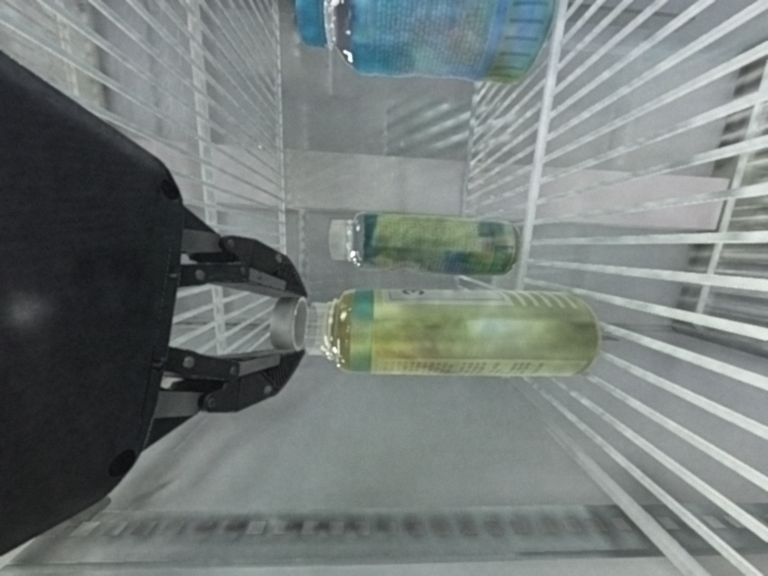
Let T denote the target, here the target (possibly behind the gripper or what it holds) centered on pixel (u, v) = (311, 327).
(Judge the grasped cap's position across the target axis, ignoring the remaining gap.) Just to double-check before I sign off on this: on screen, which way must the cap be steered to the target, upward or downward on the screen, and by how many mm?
Downward, 2.9 mm
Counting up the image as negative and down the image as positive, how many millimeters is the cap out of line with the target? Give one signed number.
-2.9 mm
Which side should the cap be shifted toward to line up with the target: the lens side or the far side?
the lens side
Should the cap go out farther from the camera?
No
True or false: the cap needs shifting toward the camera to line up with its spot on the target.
True
